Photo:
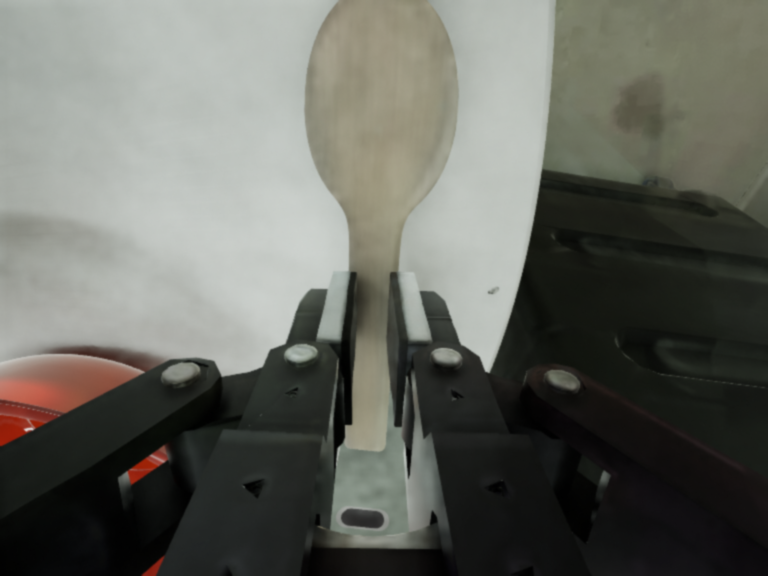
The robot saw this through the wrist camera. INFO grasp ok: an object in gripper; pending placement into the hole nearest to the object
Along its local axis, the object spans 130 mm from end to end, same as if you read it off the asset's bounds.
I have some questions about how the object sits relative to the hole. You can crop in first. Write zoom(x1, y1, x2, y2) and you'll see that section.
zoom(240, 296, 520, 576)
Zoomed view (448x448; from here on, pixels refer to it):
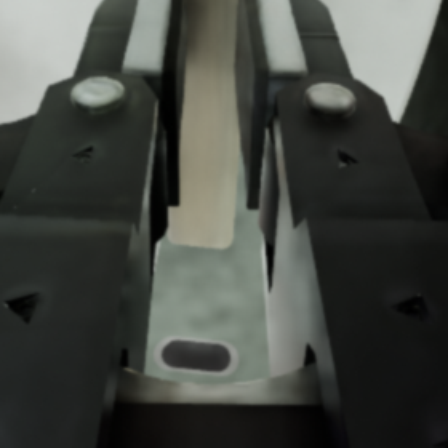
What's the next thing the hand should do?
Tilt the object's tail end 5 degrees nearer to the camera, pivoting on its leading end. Move the object 13.5 mm nearer to the camera. Then guide it straight in.
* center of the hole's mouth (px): [196, 355]
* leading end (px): [199, 240]
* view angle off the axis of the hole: 26 degrees
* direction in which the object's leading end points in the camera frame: [-0.05, 0.87, 0.50]
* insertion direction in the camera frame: [-0.04, 0.82, 0.57]
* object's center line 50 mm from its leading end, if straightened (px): [202, 65]
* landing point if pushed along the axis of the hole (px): [198, 296]
